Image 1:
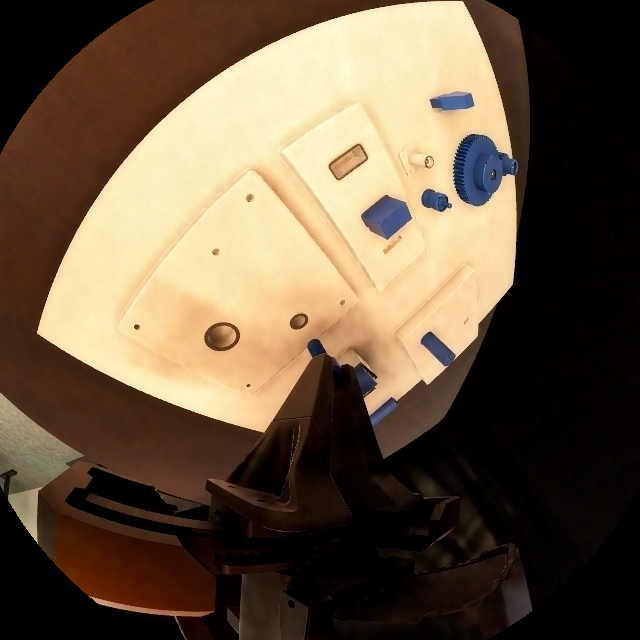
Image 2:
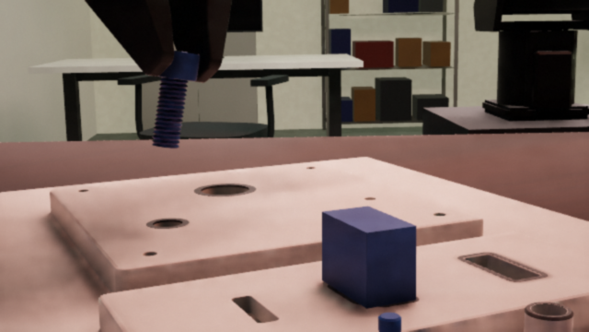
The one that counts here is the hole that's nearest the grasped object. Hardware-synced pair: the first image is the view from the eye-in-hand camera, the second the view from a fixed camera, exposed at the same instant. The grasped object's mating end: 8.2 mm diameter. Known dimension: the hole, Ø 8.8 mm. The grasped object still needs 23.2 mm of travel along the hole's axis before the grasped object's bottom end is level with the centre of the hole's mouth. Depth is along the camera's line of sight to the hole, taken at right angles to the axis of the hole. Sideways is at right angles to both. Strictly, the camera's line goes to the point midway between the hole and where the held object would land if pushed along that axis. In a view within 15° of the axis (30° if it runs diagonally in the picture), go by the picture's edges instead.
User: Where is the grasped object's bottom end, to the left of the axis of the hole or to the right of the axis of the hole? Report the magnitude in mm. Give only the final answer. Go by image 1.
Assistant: 0 mm
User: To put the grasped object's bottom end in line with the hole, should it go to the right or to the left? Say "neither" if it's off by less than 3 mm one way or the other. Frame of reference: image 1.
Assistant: neither
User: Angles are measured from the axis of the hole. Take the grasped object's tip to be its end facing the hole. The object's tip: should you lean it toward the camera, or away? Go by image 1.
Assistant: toward
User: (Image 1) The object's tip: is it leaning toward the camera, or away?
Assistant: away
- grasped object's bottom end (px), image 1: [313, 344]
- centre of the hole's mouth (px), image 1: [299, 321]
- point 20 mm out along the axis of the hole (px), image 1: [311, 341]
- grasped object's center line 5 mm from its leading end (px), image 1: [316, 349]
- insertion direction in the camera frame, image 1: [-0.41, -0.57, 0.71]
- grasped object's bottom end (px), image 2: [165, 146]
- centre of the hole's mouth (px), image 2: [167, 223]
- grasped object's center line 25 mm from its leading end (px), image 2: [176, 60]
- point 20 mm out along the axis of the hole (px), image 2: [164, 156]
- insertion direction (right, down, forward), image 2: [0.02, 0.98, 0.18]
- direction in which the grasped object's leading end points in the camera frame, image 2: [-0.14, 0.98, 0.10]
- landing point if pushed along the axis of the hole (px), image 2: [168, 223]
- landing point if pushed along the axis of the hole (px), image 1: [299, 321]
